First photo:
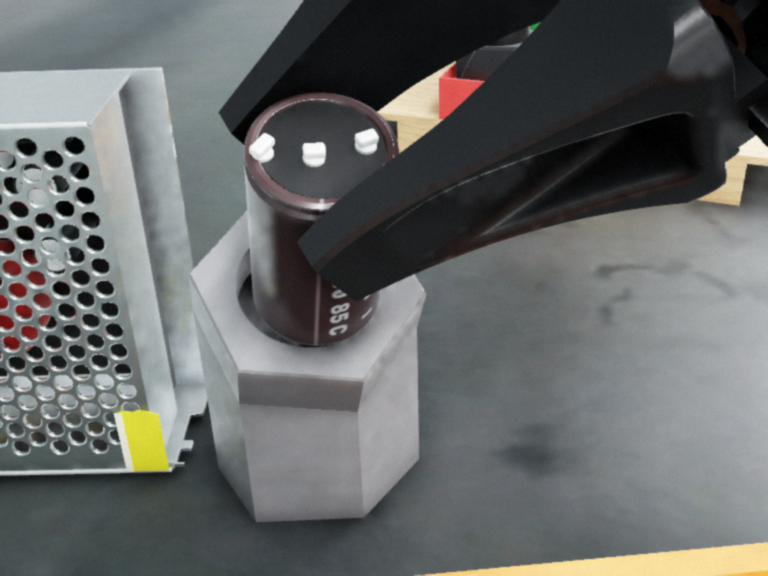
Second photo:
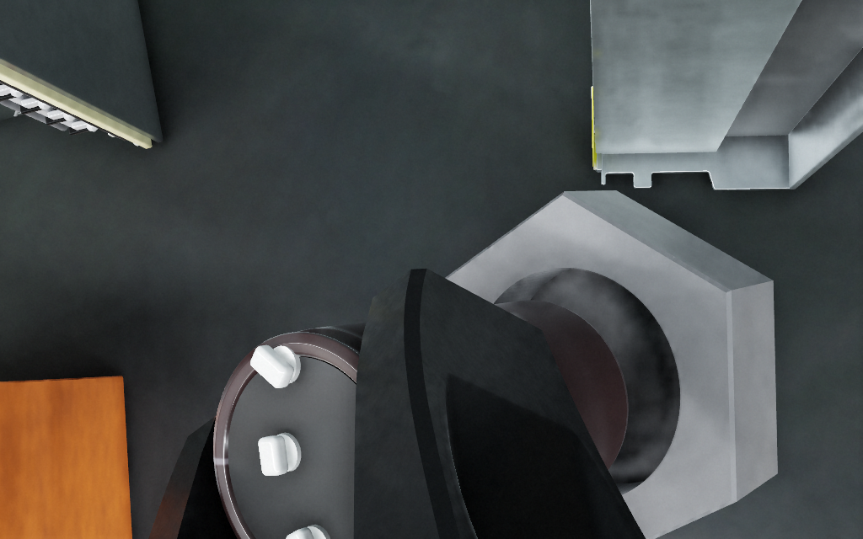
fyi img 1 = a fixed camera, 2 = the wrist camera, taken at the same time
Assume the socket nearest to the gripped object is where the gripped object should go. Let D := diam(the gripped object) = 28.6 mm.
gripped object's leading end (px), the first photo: (316,293)
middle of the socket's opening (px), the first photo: (308,283)
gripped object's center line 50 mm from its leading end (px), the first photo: (322,146)
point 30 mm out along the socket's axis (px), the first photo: (314,205)
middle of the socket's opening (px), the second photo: (568,385)
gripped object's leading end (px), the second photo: (540,398)
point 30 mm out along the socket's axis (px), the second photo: (446,424)
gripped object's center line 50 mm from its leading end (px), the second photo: (302,468)
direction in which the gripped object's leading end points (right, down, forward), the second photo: [0.58, -0.04, 0.81]
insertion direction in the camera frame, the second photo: [0.59, -0.07, 0.80]
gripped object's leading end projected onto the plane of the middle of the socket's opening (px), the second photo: (546,396)
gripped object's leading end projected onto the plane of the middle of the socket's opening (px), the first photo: (315,297)
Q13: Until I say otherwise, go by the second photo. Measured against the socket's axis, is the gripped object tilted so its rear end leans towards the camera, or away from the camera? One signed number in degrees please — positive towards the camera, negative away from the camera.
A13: 1
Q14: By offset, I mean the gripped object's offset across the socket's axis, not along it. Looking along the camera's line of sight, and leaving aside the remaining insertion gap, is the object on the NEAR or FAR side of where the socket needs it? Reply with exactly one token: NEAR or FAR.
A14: FAR
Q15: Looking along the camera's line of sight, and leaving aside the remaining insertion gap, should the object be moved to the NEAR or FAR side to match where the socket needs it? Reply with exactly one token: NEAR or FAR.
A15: NEAR
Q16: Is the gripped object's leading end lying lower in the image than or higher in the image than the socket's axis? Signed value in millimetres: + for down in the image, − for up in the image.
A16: 0.6
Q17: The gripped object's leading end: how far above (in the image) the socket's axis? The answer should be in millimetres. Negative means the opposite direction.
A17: -0.6
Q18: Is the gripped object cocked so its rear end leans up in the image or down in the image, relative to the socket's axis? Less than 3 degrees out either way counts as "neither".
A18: neither
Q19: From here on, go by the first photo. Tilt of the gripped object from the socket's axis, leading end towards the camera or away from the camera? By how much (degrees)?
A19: towards, 1 degree
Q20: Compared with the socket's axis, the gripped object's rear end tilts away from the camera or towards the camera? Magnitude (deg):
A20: away, 1 degree
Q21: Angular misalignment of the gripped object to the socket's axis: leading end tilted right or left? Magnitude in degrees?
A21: right, 1 degree
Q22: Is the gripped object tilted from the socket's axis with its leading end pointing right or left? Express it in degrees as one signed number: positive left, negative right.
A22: -1
